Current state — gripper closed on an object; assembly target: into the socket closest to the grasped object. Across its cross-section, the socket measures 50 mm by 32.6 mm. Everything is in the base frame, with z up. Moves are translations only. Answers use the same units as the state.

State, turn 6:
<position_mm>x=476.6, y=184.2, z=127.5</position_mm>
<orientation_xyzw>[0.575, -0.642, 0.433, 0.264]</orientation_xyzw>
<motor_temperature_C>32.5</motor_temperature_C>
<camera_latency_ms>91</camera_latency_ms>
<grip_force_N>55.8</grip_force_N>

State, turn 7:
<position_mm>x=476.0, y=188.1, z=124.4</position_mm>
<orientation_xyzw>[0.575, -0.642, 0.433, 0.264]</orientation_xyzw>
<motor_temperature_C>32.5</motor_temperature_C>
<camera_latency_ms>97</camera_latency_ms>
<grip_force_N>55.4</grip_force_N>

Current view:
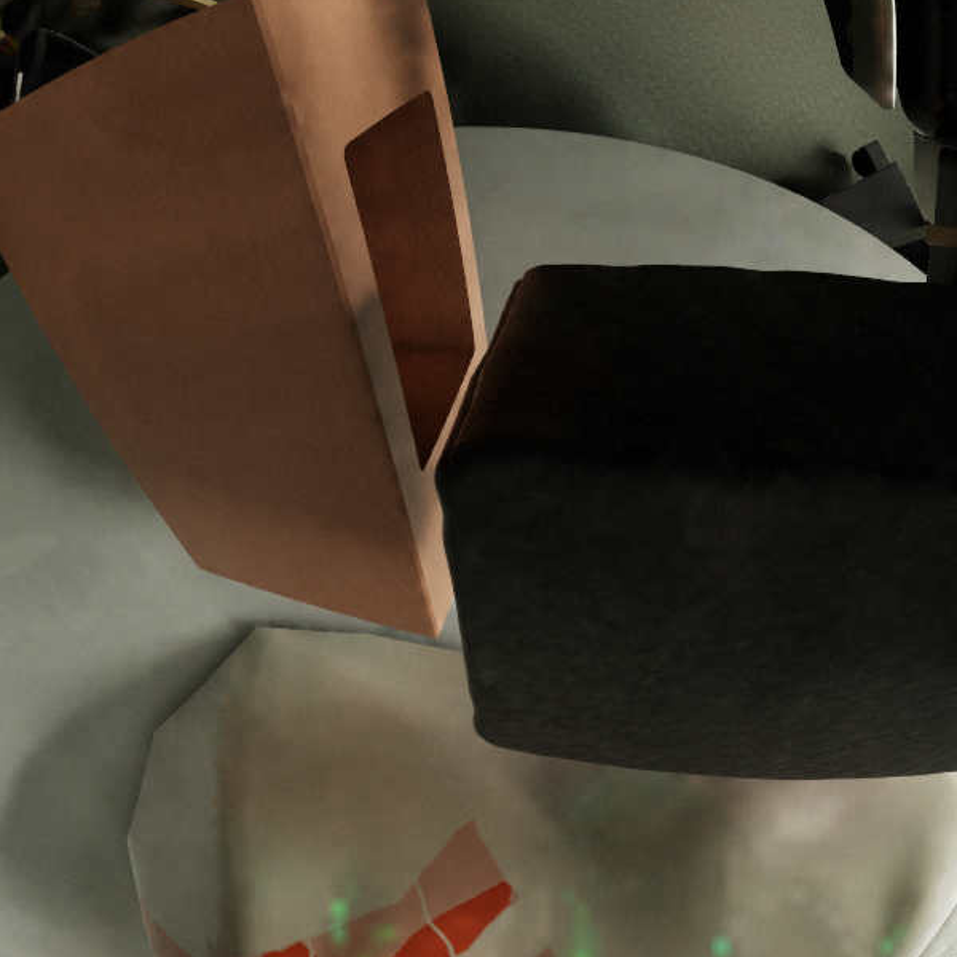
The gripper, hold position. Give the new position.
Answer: x=476.0, y=188.1, z=124.4
